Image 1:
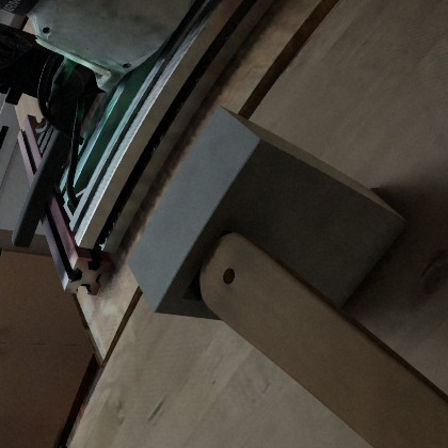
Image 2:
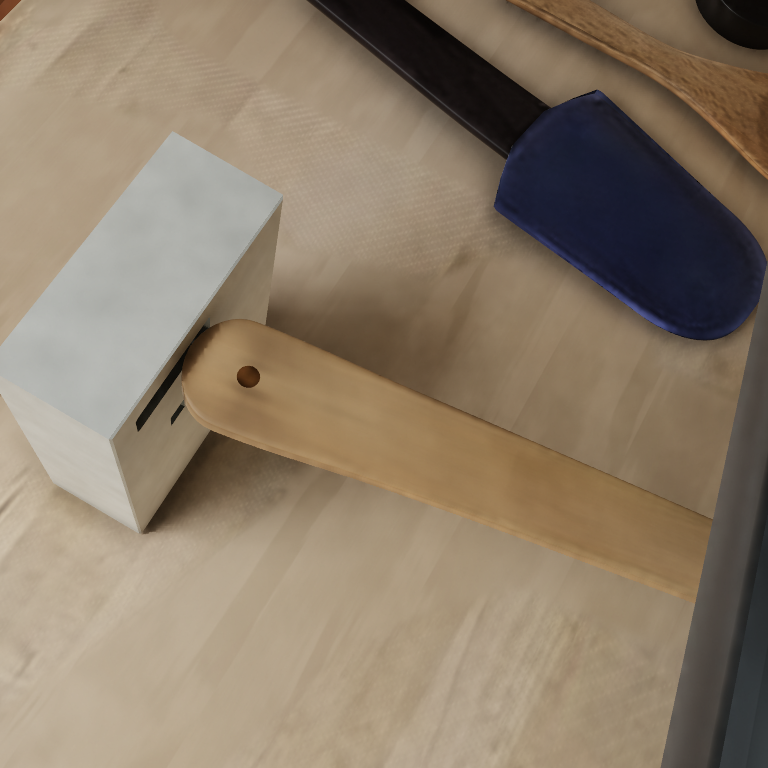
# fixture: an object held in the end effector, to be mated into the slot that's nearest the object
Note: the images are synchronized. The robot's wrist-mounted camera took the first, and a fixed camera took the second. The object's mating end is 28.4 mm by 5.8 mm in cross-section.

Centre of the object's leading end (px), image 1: (210,257)
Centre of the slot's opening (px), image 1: (210,267)
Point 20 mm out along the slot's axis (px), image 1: (235,301)
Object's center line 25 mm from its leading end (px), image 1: (251,290)
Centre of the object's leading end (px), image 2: (186,356)
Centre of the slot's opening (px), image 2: (174,373)
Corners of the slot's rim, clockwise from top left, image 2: (210,315), (209,330), (137,433), (135,421)
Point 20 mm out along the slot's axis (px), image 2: (245,415)
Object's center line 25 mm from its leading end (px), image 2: (283,395)
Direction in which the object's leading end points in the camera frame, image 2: [-0.92, -0.37, -0.07]
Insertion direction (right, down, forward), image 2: [-0.86, -0.50, 0.03]
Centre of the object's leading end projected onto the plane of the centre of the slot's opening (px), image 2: (183,354)
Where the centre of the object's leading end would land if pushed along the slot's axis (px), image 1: (210,256)
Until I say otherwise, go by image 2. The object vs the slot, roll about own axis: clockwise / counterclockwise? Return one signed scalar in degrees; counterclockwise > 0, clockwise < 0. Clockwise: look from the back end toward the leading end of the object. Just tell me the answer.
1
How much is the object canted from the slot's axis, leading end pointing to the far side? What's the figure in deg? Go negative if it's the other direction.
-5
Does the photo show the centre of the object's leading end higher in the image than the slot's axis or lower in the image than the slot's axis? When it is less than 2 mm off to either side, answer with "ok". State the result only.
Higher
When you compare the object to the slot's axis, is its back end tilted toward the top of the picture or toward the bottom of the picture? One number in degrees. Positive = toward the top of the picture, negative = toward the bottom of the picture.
9
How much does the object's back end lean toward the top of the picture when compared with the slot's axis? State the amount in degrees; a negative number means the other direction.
9
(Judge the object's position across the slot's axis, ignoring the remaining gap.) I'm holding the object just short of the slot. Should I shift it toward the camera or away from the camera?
I should shift it away from the camera.
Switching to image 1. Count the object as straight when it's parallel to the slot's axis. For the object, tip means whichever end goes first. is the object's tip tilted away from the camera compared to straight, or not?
yes
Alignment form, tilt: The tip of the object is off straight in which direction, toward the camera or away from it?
The tip is off straight by 3° away from the camera.
